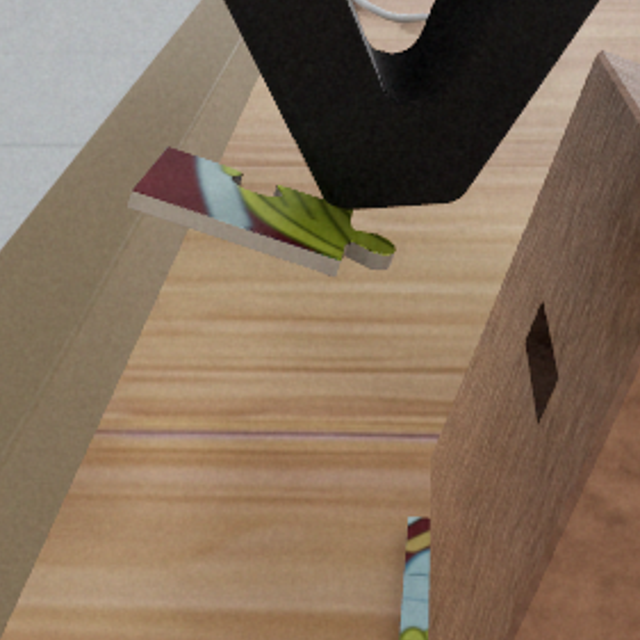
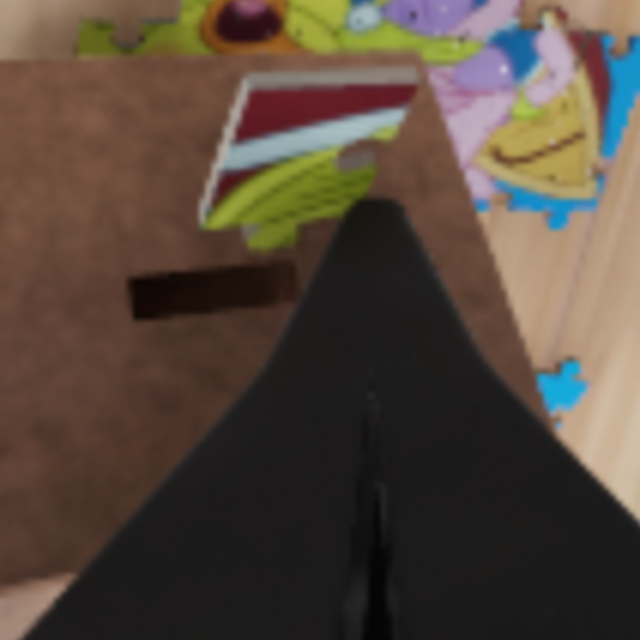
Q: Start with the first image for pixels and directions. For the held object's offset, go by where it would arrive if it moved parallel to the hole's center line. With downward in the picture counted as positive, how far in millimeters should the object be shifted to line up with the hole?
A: +4.6 mm
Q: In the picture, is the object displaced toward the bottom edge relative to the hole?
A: No
